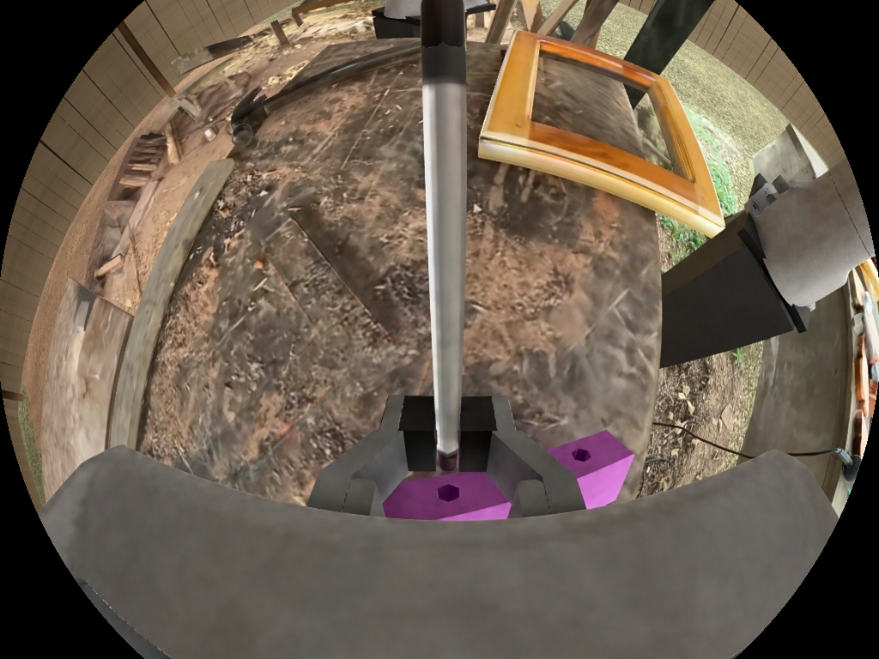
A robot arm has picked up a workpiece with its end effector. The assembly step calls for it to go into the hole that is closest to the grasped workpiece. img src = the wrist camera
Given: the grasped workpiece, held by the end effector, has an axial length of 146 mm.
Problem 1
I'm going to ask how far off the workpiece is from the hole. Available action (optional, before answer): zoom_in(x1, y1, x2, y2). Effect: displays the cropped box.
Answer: zoom_in(350, 360, 510, 520)
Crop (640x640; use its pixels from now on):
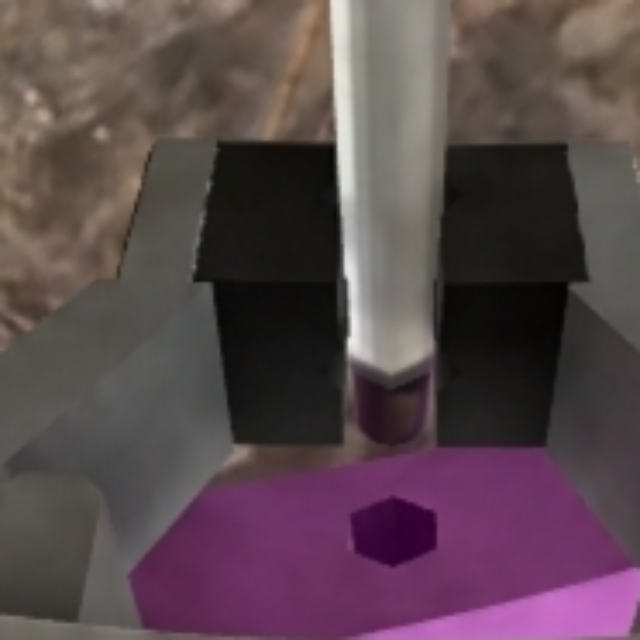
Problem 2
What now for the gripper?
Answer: Swing the workpiece's tail end 17° to the far side, pivoting on its leading end. Then slide it straight in.
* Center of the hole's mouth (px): (392, 531)
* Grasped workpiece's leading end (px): (391, 420)
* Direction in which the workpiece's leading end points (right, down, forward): [0.02, 0.81, 0.58]
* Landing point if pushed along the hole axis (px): (395, 529)
